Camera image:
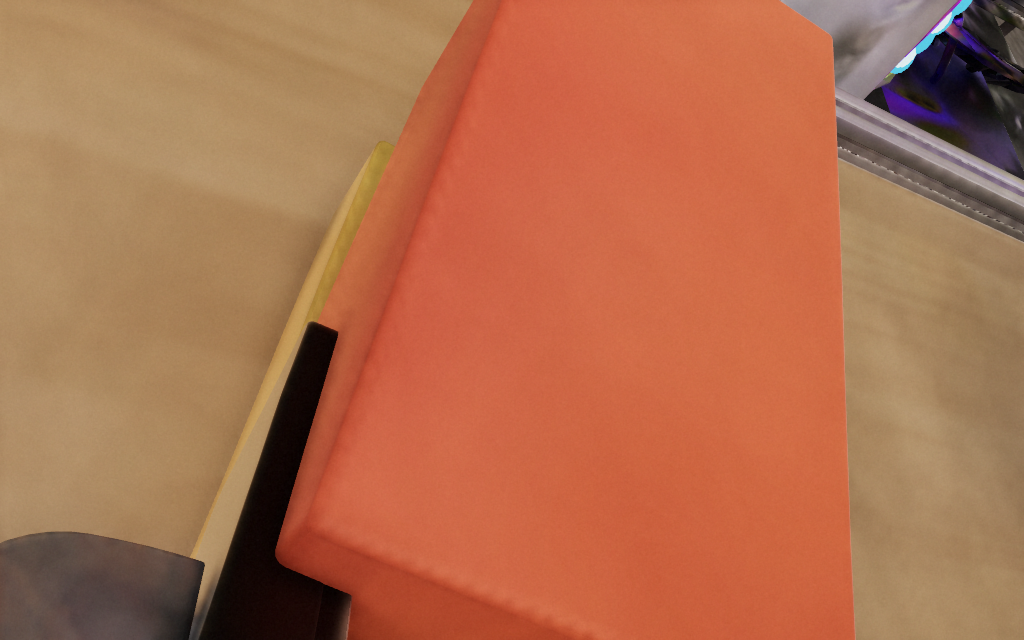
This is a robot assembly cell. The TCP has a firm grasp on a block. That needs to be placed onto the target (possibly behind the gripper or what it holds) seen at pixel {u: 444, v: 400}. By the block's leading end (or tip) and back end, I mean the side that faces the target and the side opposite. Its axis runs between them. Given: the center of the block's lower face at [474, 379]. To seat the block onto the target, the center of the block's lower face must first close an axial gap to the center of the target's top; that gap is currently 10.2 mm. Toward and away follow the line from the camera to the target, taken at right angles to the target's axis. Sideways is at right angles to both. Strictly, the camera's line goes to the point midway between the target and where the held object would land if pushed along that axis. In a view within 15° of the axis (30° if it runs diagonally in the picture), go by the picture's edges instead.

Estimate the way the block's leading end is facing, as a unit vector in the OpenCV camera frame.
[-0.47, 0.49, 0.74]
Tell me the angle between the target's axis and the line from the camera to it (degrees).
36 deg
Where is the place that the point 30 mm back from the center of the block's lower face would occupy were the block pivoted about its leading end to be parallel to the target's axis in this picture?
[631, 229]
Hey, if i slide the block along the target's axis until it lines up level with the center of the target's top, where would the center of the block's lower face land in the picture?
[436, 416]
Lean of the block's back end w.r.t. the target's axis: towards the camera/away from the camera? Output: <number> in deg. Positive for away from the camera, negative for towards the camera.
0
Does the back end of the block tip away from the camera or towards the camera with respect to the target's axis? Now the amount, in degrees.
0 deg
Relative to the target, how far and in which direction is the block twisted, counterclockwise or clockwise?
It's twisted 2° clockwise.
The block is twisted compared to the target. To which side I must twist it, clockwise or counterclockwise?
Counterclockwise
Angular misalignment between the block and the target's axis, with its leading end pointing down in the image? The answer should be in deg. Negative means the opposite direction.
1
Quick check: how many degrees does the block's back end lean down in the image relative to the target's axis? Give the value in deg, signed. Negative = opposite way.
-1
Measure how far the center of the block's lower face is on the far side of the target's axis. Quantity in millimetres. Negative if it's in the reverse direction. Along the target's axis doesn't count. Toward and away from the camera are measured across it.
-3
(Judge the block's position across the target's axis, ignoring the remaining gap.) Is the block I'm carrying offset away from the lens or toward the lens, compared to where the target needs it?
It's offset toward the lens.
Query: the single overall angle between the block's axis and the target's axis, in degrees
1 deg
